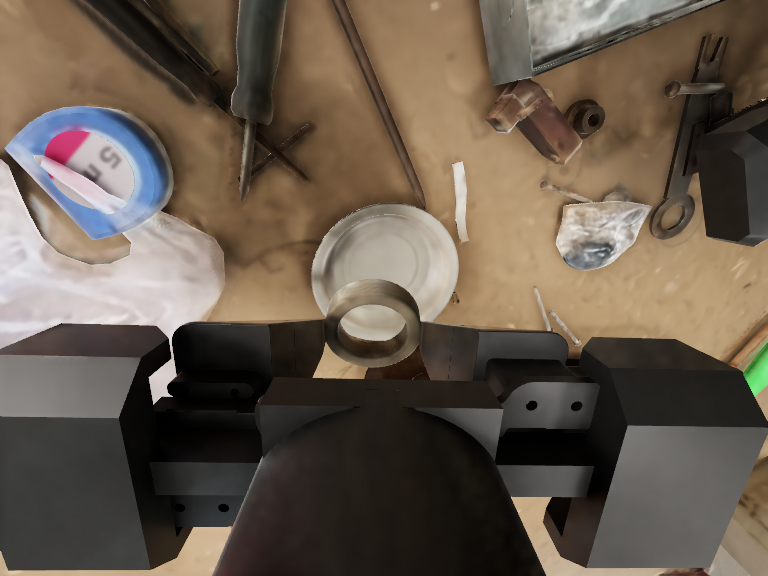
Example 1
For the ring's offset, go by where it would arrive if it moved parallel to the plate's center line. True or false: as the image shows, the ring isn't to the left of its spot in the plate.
False
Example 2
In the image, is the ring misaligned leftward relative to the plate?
Yes
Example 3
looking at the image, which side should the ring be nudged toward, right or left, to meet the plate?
right
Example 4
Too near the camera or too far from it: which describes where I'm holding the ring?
Too near the camera.
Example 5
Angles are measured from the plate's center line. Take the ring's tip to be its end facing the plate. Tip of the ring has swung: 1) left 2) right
2
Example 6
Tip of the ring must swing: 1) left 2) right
1
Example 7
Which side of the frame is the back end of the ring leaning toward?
Left
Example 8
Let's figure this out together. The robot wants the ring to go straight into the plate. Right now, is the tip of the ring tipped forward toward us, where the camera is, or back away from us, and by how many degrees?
Forward toward us, 4.0 degrees.
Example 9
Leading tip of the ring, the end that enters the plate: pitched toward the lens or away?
Toward the lens
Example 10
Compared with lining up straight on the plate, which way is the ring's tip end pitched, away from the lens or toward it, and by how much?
Toward the lens, 4.0°
